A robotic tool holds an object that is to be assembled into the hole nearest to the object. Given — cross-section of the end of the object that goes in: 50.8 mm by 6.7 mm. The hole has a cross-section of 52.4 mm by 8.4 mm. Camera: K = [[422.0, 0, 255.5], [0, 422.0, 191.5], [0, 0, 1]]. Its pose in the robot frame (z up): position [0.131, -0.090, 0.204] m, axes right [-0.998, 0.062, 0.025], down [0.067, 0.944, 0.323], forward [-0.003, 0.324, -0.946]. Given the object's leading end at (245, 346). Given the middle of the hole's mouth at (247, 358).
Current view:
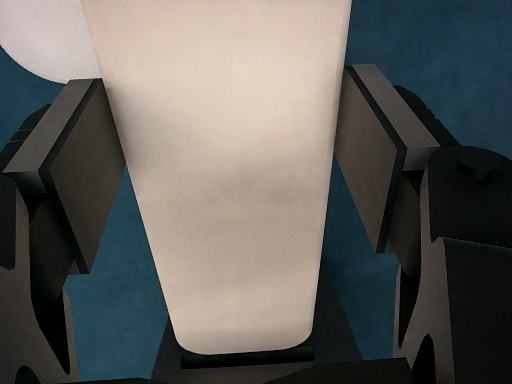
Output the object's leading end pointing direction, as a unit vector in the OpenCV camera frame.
[0.02, 0.75, 0.66]

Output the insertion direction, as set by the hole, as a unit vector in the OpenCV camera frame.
[0.06, 0.94, 0.32]

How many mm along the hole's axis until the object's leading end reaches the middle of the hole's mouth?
3.2 mm

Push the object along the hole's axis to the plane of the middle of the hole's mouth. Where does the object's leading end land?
(246, 352)

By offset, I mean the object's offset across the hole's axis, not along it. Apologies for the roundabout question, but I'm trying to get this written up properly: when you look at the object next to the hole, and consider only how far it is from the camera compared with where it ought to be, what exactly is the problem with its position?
It's too far from the camera

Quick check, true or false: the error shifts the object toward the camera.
False

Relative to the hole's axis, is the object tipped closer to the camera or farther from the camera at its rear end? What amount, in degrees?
22 deg closer

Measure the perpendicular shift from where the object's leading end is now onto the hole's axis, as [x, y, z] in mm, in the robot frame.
[-0.6, 0.0, 3.1]

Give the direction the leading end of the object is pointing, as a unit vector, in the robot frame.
[0.03, 0.92, -0.38]

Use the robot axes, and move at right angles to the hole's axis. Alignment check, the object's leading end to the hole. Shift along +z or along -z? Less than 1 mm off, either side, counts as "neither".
+z

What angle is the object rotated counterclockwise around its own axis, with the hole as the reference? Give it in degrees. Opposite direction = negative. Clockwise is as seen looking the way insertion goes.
+2
